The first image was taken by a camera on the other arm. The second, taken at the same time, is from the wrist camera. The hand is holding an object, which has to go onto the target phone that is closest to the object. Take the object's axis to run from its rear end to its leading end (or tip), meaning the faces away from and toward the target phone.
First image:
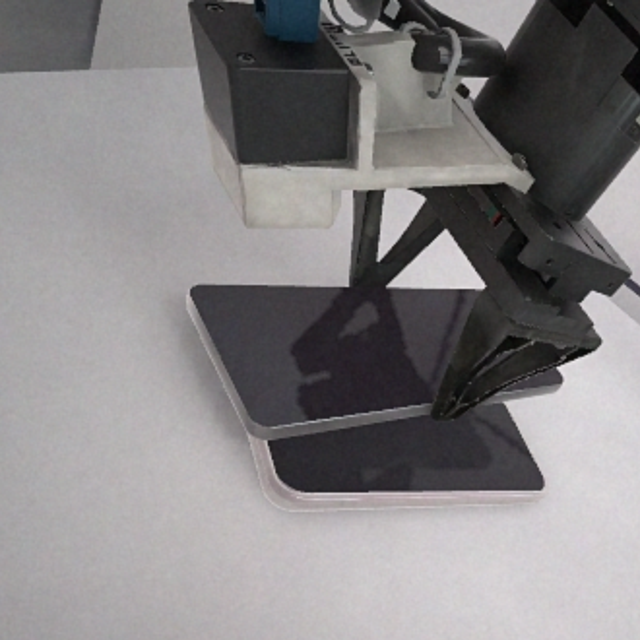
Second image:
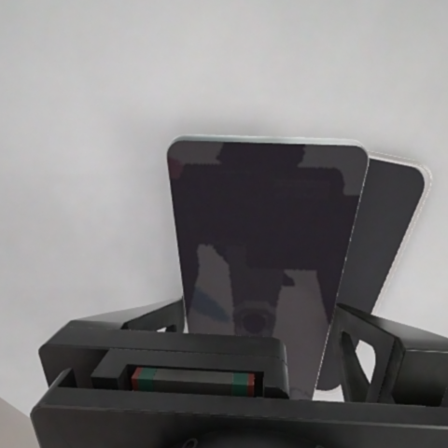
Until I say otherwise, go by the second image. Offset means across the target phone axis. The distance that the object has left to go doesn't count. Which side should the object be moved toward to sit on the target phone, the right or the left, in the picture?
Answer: right
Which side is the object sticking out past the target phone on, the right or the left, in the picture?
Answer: left
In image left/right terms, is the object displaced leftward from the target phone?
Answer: Yes
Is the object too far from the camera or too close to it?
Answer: Too close to the camera, by 6.8 mm.
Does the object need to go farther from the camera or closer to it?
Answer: Farther from the camera, by 6.8 mm.
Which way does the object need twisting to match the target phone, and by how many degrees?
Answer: Clockwise, 9°
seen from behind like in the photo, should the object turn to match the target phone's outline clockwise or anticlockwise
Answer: clockwise
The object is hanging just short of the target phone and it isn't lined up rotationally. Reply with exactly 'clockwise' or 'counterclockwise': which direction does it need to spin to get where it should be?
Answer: clockwise
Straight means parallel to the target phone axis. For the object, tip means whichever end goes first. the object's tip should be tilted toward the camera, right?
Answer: no
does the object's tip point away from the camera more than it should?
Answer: no
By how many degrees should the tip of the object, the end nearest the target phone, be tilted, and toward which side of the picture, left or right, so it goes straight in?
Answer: 2° to the left
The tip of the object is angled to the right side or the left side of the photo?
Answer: It is angled to the right side.
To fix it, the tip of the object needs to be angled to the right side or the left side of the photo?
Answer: It needs to be angled to the left side.
